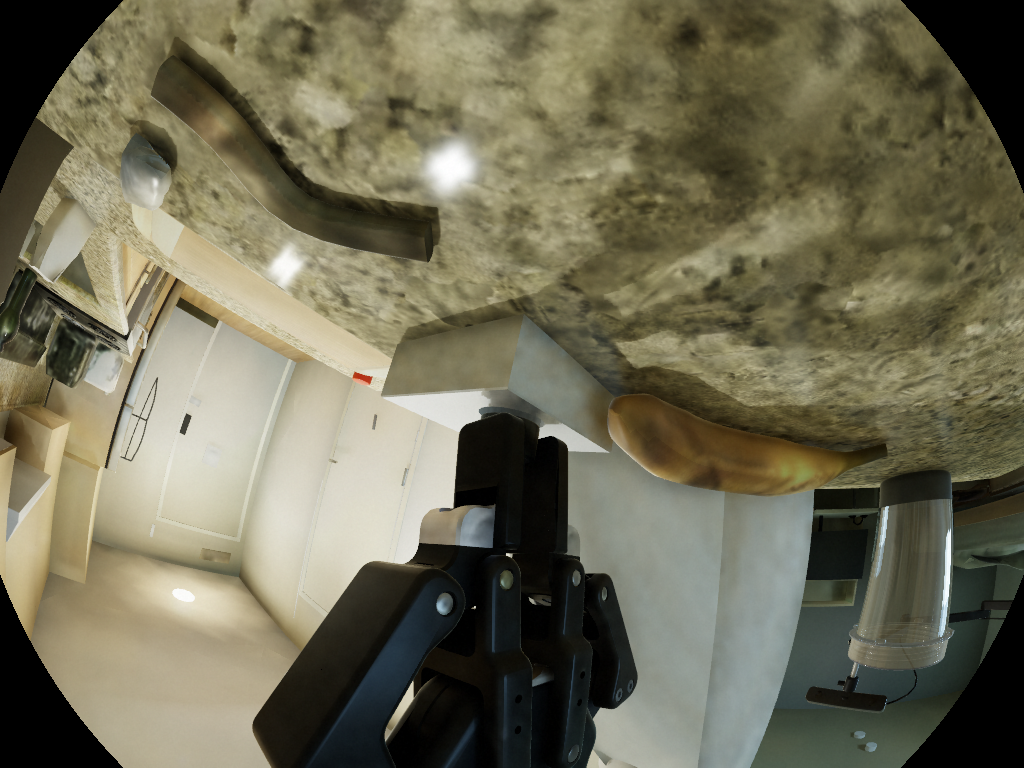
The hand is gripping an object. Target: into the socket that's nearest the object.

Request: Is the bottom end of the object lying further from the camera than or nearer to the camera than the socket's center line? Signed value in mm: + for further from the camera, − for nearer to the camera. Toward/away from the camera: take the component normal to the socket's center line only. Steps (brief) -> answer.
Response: Leading end at [510, 422], socket at [511, 418]
Gap along the axis ≈ 3.3 mm
Pushed straight in, it lands at [512, 412]
Its miss has a component of 5.8 px nearer to the camera
Scale that way ≈ 0.76 px/mm
Offset = 5.8 / 0.76 = 7.6 mm
Final answer: -7.6
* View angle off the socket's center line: 75°
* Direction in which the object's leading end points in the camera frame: [0.20, -0.92, 0.34]
